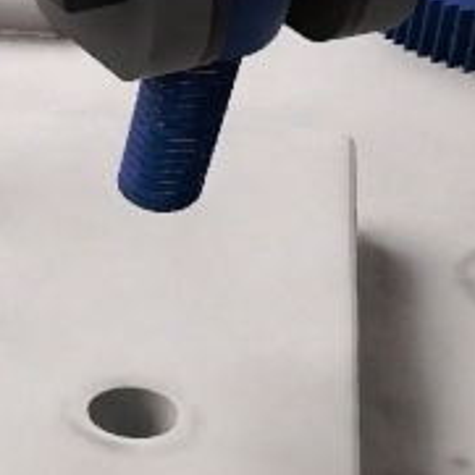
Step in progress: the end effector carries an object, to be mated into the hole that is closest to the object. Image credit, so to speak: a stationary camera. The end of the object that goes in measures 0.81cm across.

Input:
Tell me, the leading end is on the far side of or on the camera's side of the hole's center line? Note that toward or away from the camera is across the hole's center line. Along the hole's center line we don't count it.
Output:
Far side

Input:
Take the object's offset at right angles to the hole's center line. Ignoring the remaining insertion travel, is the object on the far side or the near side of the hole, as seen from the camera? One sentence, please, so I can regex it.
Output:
It is on the far side.

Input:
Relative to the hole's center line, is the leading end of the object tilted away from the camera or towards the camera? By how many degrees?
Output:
Away, 17 degrees

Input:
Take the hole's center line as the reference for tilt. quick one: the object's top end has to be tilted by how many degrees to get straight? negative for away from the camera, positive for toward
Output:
-17°

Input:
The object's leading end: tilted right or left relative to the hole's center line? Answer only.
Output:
Left

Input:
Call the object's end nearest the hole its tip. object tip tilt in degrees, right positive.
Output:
-7
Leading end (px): (158, 186)
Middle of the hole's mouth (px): (134, 411)
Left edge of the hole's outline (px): (88, 407)
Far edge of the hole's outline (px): (136, 386)
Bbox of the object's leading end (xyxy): [116, 156, 200, 216]
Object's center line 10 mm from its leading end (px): (180, 105)
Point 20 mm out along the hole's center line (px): (151, 230)
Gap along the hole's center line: 2.02 cm
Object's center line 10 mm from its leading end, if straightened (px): (168, 86)
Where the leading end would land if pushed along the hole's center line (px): (141, 364)
